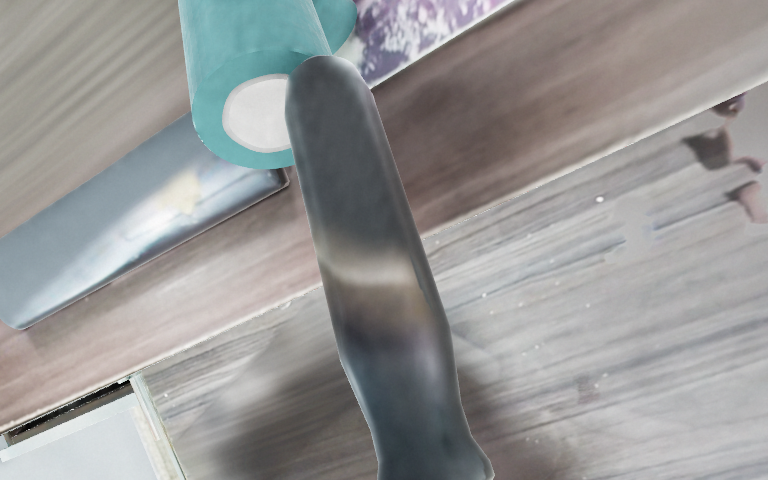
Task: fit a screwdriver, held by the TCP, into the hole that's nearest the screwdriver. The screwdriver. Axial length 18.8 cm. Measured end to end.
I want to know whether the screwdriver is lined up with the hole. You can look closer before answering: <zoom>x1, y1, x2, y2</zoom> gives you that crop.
<zoom>90, 0, 540, 450</zoom>
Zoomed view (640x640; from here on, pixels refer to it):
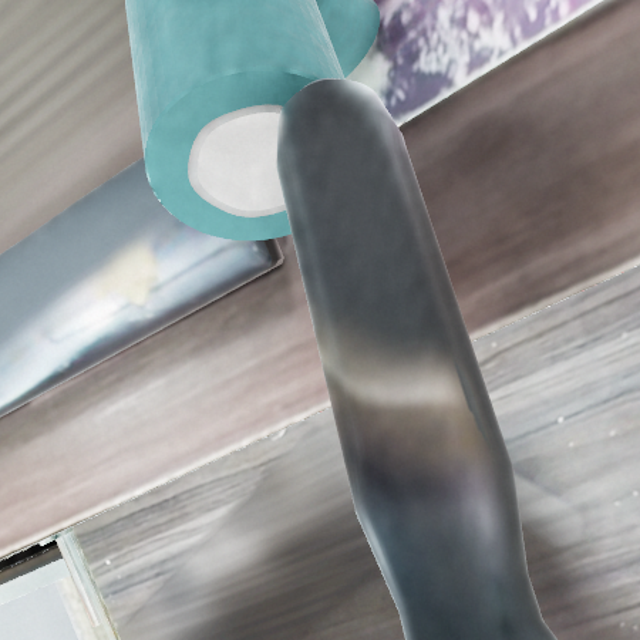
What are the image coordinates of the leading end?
(324, 97)
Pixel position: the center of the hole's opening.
(260, 164)
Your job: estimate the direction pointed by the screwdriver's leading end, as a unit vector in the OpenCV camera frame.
[-0.26, -0.86, 0.44]
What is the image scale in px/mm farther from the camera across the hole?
4.7
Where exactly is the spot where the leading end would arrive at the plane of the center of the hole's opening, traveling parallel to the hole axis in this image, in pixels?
(321, 87)
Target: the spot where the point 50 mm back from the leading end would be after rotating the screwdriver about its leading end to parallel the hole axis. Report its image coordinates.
(413, 356)
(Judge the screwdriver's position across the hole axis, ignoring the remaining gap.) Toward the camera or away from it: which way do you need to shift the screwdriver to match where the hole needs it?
Away
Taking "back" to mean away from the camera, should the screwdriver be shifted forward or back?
back
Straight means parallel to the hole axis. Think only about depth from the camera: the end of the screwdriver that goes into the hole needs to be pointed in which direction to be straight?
Away from the camera
